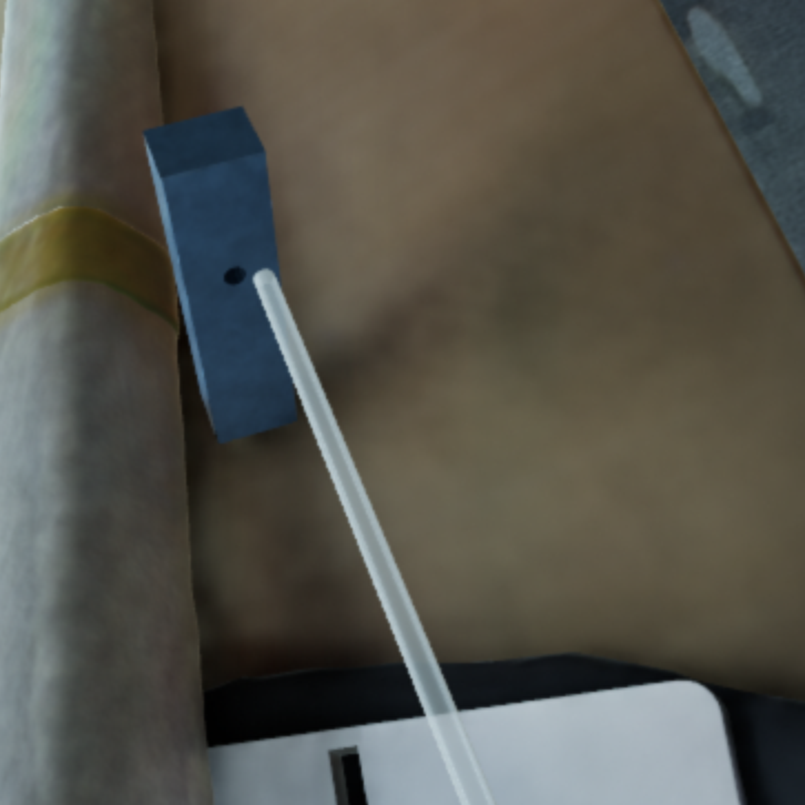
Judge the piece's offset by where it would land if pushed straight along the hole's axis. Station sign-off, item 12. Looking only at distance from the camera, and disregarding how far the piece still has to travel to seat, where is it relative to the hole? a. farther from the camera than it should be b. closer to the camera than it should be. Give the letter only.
b
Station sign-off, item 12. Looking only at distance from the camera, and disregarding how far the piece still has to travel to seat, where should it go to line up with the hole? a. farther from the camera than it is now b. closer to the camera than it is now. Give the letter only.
a
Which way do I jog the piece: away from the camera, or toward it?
away
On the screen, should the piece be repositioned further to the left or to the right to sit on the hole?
It should be repositioned further to the left.
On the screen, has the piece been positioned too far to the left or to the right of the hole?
It has been positioned too far to the right.
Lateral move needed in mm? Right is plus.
-7.4 mm
